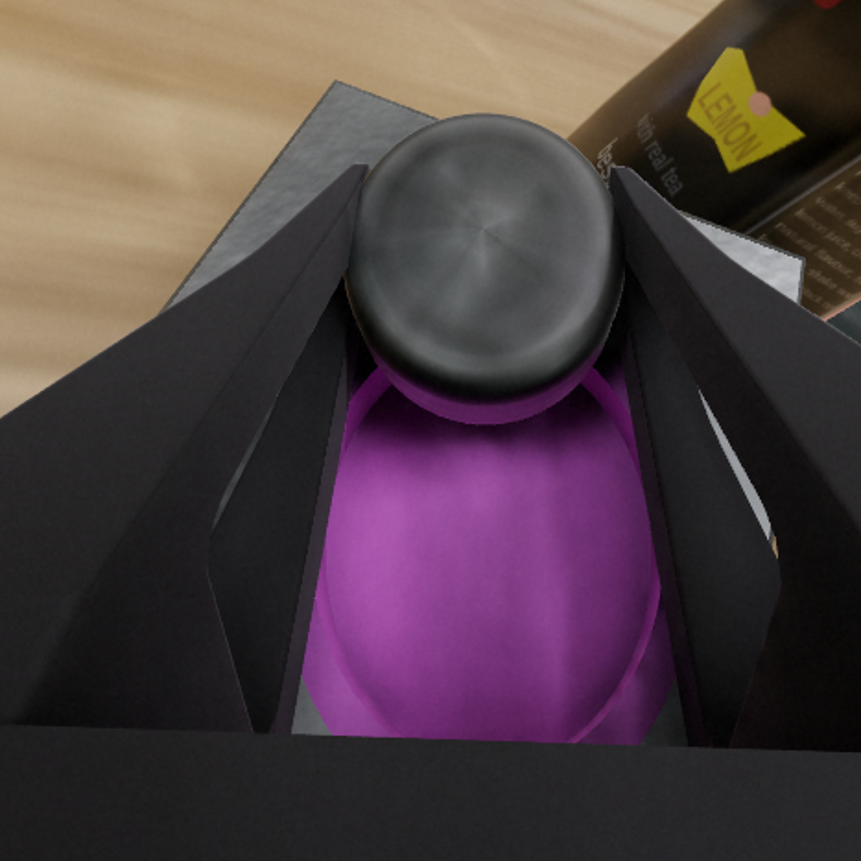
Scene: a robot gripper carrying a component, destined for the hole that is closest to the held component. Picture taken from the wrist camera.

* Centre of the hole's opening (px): (485, 504)
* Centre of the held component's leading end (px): (484, 272)
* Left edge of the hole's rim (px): (311, 519)
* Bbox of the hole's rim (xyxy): [310, 321, 663, 769]
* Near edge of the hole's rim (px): (502, 771)
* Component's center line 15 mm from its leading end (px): (483, 236)
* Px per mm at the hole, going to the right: 7.5
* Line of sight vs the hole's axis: 9°

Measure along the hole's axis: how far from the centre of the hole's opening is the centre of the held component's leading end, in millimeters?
Unclear when looking along the axis: roughly 0 to 8 mm. A side view would settle it.
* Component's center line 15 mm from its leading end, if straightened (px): (481, 229)
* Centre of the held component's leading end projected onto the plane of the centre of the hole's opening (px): (484, 280)

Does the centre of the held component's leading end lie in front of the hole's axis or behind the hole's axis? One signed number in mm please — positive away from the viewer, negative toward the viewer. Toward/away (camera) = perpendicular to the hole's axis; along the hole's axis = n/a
29

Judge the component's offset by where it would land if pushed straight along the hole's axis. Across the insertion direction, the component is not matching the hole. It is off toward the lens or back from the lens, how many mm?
Back from the lens, 29 mm.

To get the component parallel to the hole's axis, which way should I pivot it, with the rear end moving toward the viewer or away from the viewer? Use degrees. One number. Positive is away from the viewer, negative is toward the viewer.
5

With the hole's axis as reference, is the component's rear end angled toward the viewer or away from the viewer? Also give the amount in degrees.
Toward, 5°
